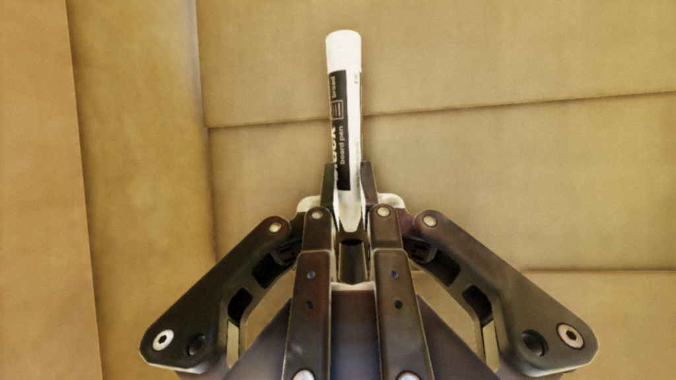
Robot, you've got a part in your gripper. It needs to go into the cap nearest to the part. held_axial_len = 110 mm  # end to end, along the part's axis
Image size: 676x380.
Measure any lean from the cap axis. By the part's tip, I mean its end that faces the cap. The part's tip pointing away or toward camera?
away

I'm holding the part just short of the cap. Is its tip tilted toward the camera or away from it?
Away from the camera.
